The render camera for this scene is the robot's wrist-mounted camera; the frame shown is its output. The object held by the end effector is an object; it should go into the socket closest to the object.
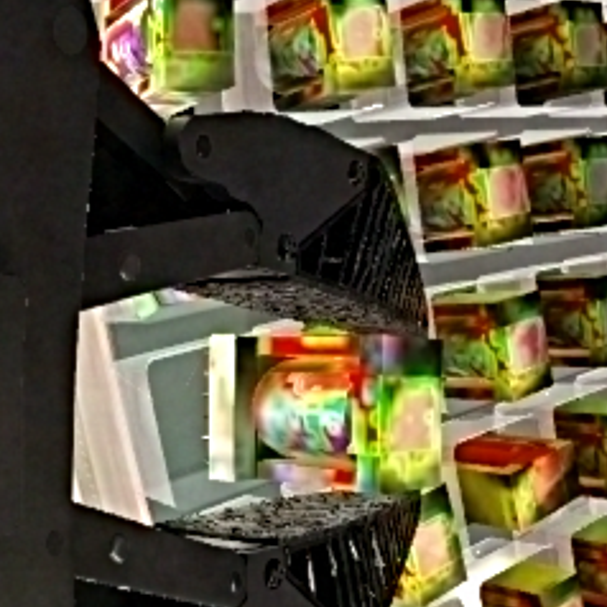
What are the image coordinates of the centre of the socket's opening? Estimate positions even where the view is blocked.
(226, 419)

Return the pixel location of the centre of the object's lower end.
(252, 405)

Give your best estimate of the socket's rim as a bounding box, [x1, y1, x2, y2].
[143, 327, 302, 517]

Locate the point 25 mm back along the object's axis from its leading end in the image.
(322, 408)

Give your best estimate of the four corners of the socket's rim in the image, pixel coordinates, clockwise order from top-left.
(143, 360), (276, 327), (302, 471), (177, 517)

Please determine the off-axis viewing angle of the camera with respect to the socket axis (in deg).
28

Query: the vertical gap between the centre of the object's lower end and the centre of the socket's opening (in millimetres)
18.3

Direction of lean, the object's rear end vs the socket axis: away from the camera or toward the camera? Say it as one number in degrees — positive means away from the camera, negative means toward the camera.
10

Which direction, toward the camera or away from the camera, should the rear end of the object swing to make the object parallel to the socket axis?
toward

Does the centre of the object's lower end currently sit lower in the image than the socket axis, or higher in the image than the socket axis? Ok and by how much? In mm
4.3 mm higher

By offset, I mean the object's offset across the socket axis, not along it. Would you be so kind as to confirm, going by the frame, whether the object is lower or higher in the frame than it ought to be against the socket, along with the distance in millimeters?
Higher, 4.3 mm

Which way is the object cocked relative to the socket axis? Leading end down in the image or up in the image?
down

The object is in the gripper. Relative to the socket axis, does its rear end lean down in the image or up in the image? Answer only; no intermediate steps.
up

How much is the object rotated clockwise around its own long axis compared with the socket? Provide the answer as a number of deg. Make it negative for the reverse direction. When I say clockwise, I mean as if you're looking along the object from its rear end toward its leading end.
14

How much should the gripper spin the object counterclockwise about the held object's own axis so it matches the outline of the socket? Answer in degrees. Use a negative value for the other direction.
14

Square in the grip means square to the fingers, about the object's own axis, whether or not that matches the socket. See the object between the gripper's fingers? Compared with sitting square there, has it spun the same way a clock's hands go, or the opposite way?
It has spun the opposite way to a clock's hands, by 2°.

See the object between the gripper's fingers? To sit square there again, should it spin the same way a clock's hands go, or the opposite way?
It should spin the same way as a clock's hands, by 2°.

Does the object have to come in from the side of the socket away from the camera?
No

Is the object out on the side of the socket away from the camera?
No
